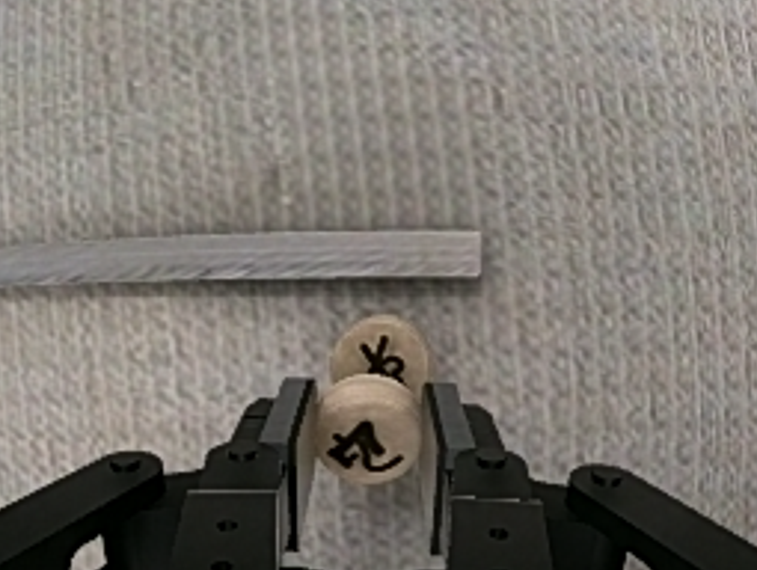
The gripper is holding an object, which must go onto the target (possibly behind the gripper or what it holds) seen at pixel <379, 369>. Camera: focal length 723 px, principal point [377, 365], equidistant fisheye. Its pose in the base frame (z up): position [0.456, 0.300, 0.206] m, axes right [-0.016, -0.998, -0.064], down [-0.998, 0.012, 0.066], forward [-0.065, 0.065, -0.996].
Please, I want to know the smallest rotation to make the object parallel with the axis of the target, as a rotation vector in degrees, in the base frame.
[-3, 28, 0]
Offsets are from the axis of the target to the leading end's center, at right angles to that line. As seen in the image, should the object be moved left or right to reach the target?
Right
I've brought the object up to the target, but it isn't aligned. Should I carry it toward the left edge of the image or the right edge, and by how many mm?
The right edge, 2.0 mm
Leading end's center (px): [368, 415]
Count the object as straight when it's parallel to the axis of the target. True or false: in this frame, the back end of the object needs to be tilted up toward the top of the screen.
True
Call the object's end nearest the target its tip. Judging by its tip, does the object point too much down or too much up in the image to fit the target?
up
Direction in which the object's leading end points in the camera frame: [0.00, -0.53, 0.85]
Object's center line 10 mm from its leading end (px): [368, 442]
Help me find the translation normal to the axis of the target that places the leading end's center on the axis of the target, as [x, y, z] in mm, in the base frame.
[9.7, -2.2, 0.0]
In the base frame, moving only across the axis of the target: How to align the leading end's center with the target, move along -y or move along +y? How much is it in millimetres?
-y, 2.2 mm
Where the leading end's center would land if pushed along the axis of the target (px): [371, 410]
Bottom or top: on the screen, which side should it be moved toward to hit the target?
top
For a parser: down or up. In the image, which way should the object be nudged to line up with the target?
up
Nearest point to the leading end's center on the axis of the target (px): [377, 372]
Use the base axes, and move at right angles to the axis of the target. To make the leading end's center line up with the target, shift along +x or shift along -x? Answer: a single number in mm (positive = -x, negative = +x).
-9.7
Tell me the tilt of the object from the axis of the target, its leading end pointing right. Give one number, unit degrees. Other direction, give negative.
-3
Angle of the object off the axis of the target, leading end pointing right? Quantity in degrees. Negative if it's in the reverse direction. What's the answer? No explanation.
-3
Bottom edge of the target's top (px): [379, 418]
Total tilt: 28°
